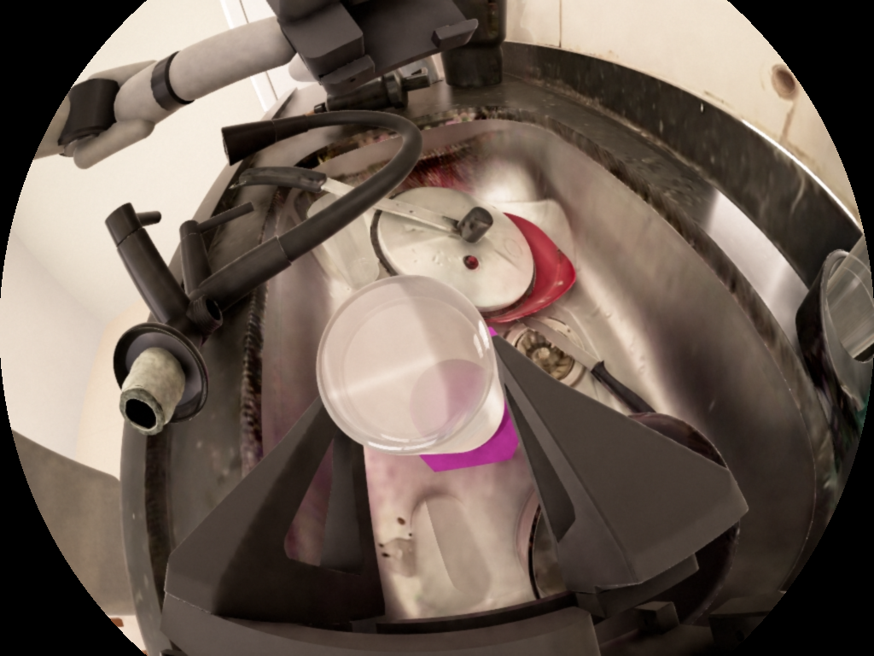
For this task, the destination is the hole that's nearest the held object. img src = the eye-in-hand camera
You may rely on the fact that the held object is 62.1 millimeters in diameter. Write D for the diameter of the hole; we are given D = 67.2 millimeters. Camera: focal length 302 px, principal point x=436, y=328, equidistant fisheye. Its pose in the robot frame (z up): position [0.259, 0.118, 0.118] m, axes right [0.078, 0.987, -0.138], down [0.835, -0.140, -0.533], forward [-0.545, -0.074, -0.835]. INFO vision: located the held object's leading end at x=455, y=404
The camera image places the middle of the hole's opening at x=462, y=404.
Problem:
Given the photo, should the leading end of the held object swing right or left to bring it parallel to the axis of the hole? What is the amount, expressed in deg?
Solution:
left, 5°
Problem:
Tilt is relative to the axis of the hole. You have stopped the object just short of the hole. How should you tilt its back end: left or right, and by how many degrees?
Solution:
Right, 5°
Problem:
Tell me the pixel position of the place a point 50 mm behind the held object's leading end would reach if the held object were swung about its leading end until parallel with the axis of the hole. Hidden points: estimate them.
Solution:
x=456, y=429
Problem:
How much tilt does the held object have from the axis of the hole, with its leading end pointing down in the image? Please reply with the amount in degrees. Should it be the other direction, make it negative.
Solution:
17
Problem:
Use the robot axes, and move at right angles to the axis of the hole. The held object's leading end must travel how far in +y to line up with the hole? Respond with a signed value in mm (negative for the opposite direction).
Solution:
4.6
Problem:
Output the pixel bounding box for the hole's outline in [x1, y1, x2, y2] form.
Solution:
[412, 354, 512, 450]
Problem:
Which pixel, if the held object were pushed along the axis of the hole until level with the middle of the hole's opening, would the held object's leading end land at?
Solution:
x=455, y=400
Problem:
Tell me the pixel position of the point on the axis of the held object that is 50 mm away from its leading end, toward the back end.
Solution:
x=446, y=397
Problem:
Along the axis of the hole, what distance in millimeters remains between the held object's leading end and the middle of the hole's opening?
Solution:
Unclear from nearly end-on: roughly 0 to 15 mm. A look from the side would settle it.
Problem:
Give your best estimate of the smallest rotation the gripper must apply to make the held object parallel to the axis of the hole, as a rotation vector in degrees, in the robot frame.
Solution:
[-3, 18, 1]
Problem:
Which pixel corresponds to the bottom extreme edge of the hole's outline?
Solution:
x=461, y=450
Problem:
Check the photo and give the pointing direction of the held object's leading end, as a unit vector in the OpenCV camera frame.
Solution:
[0.14, 0.31, 0.94]
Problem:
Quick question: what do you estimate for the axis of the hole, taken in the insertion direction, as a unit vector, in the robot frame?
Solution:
[-0.53, -0.02, -0.85]
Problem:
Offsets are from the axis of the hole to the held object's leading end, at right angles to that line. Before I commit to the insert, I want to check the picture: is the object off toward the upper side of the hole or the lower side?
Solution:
It's off toward the upper side in the picture.
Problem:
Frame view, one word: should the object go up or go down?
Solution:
down
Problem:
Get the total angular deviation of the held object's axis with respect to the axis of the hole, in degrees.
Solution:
18°
